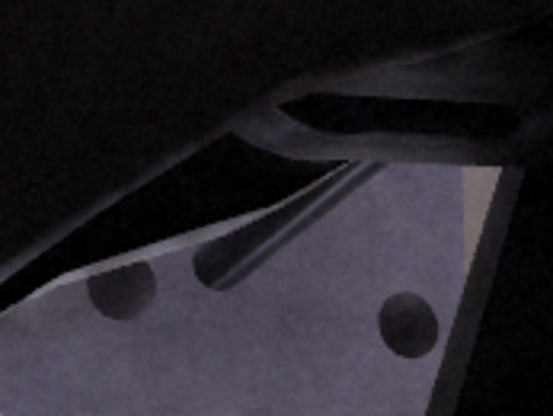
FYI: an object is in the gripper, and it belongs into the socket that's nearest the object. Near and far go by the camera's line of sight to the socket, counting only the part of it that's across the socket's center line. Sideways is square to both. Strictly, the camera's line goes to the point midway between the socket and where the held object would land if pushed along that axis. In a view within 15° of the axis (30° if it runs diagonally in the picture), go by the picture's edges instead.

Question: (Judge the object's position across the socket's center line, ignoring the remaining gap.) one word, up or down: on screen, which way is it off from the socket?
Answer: down
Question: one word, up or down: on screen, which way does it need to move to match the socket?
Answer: up
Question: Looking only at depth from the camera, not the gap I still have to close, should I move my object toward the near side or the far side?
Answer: Toward the near side.
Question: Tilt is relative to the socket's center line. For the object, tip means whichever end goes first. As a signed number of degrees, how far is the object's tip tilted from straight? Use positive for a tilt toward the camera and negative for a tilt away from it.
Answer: -4°
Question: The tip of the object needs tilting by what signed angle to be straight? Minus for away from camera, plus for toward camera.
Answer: +4°
